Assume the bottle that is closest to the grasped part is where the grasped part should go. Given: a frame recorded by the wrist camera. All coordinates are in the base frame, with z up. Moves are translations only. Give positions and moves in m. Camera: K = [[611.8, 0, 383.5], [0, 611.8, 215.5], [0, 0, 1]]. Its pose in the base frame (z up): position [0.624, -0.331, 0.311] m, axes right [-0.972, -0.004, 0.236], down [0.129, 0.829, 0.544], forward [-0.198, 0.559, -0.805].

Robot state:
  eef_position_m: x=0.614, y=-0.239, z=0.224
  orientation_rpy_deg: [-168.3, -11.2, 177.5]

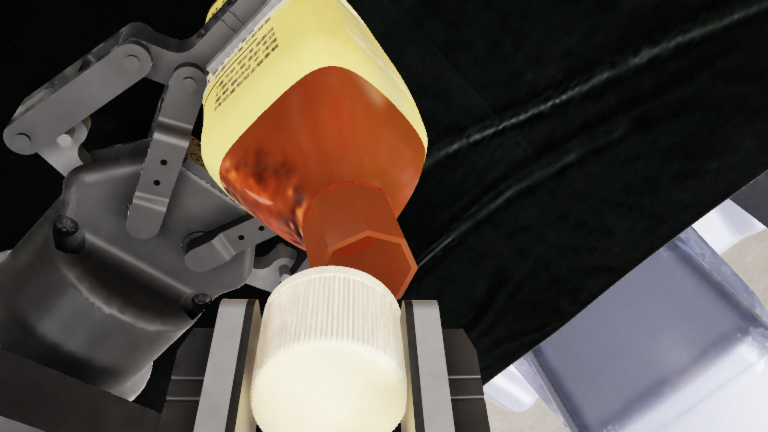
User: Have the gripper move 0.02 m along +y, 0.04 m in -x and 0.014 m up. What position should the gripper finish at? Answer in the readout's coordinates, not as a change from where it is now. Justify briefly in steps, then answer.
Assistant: Now at x=0.614, y=-0.239, z=0.224
Move by x=-0.040, y=0.020, z=0.014
x: 0.614 - 0.040 = 0.574
y: -0.239 + 0.020 = -0.219
z: 0.224 + 0.014 = 0.238
Final answer: x=0.574, y=-0.219, z=0.238
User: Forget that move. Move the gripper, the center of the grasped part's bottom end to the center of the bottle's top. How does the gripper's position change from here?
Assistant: x=-0.009, y=-0.006, z=-0.007
